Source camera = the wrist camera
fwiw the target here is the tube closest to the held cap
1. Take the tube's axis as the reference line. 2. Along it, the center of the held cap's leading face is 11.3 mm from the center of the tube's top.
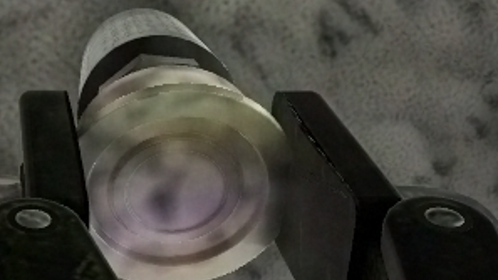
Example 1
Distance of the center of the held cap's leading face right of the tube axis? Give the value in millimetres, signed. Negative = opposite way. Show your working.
Leading end at [165, 144], tube at [163, 128]
Gap along the axis ≈ 11.3 mm
Pushed straight on, it lands at [160, 131]
Its miss has a component of 2.7 px left
Scale that way ≈ 6.14 px/mm
Offset = 2.7 / 6.14 = 0.4 mm
Answer: -0.4

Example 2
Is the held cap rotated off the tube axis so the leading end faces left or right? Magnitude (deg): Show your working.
Leading end at [165, 144]
10 mm back along its center line: [173, 182]
If it were straight, that would be at [169, 156]
The difference has a component of 5.4 px right
At about 6.92 px/mm, that's 5.4 / 6.92 = 0.8 mm
Its tail end leans asin(0.8 / 10) = 5° that way, so its leading end points left
Answer: Left, 5°

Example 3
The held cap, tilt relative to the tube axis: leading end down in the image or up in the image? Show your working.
Leading end at [165, 144]
10 mm back along its center line: [173, 182]
If it were straight, that would be at [169, 156]
The difference has a component of 27.1 px down in the image
At about 6.73 px/mm, that's 27.1 / 6.73 = 4.0 mm
Its tail end leans asin(4.0 / 10) = 24° that way, so its leading end points up in the image
Answer: Up

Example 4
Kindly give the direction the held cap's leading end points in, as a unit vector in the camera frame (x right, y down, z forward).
[0.01, -0.51, 0.86]
